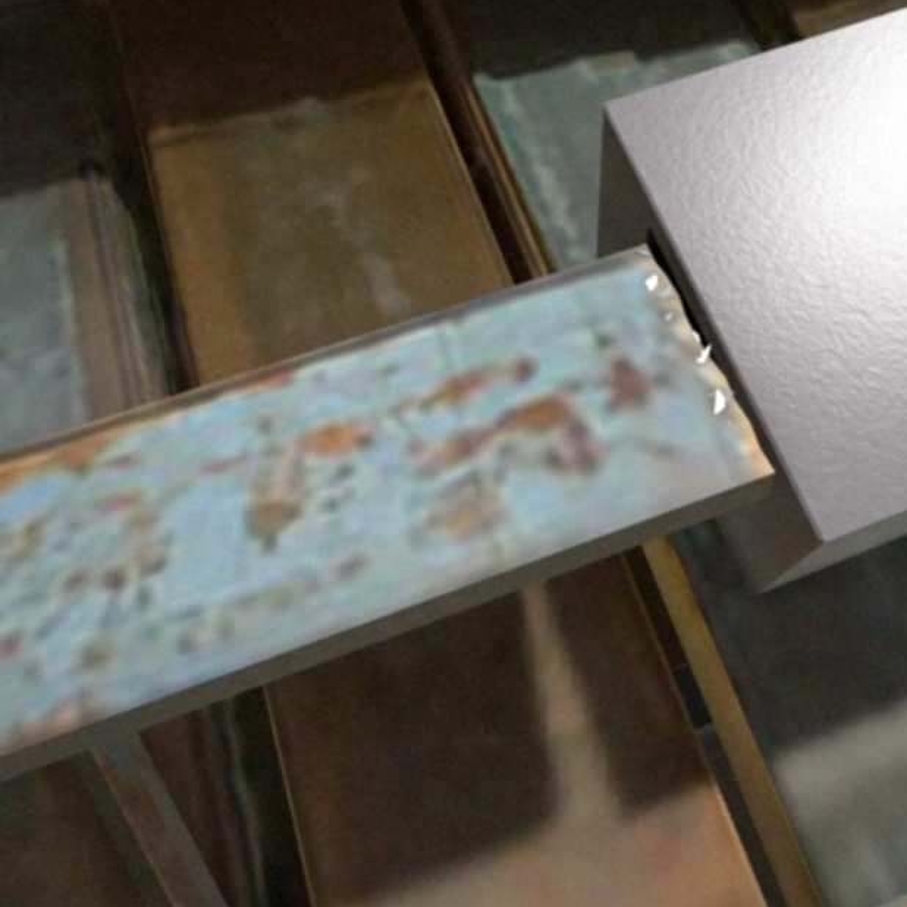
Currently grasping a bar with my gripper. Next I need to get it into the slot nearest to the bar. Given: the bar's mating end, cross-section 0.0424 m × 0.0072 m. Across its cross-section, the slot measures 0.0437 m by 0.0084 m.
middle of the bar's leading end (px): (708, 357)
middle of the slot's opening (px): (700, 347)
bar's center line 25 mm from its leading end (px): (541, 414)
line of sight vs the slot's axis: 73.5 degrees
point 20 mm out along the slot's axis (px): (583, 389)
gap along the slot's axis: 4 mm
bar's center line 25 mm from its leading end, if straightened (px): (542, 417)
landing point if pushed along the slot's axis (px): (733, 348)
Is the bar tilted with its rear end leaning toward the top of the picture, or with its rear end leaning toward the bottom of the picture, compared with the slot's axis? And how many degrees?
0.9 degrees up
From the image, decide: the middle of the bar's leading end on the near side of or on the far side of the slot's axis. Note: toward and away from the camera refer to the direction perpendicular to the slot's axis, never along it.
near side
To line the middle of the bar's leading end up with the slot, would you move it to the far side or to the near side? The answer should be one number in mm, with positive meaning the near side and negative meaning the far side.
-15
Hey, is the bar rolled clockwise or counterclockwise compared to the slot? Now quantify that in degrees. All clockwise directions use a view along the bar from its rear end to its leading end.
13.3 degrees counterclockwise
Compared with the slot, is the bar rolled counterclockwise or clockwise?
counterclockwise
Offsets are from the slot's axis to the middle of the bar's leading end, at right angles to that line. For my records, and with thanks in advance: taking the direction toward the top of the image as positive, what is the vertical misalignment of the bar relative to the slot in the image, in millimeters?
-2 mm
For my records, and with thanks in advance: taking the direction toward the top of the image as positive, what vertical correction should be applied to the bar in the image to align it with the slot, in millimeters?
+2 mm
